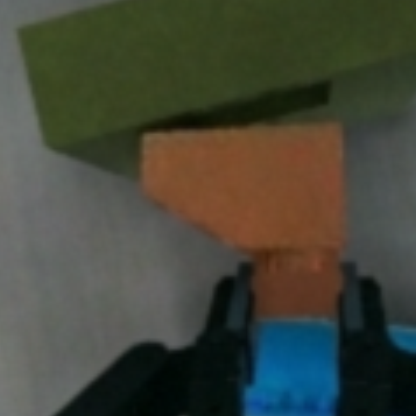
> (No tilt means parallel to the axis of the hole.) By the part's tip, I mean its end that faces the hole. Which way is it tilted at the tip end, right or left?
right
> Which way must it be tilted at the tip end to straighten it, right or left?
left
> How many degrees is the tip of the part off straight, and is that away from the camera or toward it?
7°, away from the camera
